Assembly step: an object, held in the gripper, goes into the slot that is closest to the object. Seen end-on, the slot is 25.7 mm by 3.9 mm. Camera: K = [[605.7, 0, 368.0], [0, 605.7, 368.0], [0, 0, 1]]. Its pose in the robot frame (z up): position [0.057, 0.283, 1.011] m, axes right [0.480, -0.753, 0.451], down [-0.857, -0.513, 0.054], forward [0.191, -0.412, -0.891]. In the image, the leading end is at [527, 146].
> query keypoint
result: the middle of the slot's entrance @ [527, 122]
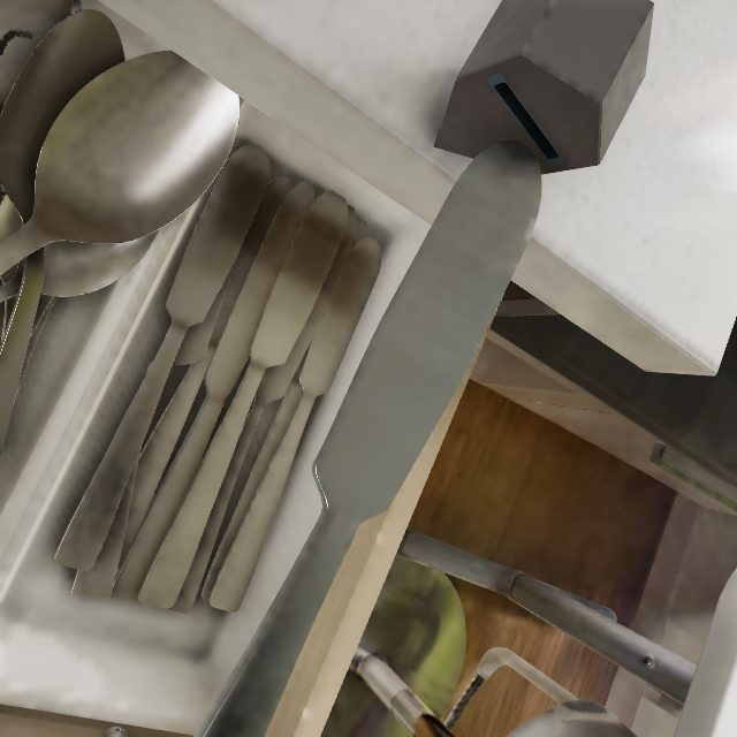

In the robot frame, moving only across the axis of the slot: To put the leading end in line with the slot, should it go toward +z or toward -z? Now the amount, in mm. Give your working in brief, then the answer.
Move to the right ≈ -2.7 mm, along [0.00, -0.89, 0.46]
Move further from the camera ≈ 0.2 mm, along [0.00, -0.46, -0.89]
z: -2.7 × 0.46 + 0.2 × -0.89 = -1.4 mm
Answer: -z, 1.4 mm

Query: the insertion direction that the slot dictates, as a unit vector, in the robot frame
[1.00, 0.00, 0.00]

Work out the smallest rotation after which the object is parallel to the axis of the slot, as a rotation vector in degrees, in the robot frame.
[0, -3, 1]

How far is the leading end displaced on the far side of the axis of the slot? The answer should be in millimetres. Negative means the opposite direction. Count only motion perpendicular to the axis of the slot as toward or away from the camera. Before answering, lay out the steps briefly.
Leading end at [527, 146], slot at [527, 122]
Gap along the axis ≈ 6.1 mm
Pushed straight in, it lands at [537, 127]
Its miss has a component of 0.6 px nearer to the camera
Scale that way ≈ 2.69 px/mm
Offset = 0.6 / 2.69 = 0.2 mm
Answer: -0.2

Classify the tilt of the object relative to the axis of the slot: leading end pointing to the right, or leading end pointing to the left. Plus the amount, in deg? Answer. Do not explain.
Left, 1°

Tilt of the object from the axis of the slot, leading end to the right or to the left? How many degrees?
Left, 1°

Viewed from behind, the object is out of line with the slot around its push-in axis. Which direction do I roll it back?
Clockwise

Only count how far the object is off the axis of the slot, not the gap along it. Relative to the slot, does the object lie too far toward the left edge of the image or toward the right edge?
It lies too far toward the right edge.

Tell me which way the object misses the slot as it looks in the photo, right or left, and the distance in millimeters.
Right, 2.7 millimeters

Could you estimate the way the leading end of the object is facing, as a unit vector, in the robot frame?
[1.00, -0.01, -0.06]

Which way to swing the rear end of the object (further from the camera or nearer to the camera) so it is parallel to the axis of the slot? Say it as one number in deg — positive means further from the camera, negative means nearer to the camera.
3
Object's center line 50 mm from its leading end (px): [439, 316]
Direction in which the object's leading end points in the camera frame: [0.46, -0.85, 0.25]
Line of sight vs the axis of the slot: 53°
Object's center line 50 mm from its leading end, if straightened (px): [433, 317]
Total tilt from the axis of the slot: 3°
